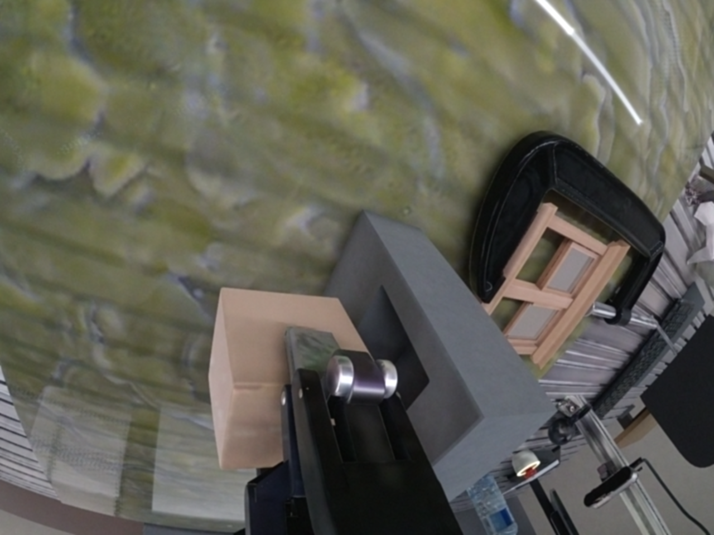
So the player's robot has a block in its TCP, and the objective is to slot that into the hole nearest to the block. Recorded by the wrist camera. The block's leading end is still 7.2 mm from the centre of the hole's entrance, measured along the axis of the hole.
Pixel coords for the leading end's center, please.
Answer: [339, 379]

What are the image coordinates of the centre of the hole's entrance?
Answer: [371, 374]

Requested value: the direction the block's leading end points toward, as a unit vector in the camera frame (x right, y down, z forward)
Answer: [0.87, 0.11, 0.48]

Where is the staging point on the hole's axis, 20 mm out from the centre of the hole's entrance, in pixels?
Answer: [332, 370]

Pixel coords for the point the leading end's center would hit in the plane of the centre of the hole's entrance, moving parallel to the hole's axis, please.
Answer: [352, 380]

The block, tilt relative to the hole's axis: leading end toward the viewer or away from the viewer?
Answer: away

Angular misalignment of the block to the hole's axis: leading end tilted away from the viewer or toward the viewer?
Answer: away

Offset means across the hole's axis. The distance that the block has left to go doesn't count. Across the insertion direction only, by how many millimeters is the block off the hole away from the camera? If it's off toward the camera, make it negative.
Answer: +19.5 mm

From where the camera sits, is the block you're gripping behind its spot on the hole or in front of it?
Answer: Behind

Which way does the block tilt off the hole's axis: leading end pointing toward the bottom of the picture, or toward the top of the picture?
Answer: up

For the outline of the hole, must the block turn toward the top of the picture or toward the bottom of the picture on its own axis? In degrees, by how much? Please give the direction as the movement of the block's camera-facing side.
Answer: down, 4°

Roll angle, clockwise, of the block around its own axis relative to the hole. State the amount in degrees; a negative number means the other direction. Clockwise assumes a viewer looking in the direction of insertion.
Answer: -4
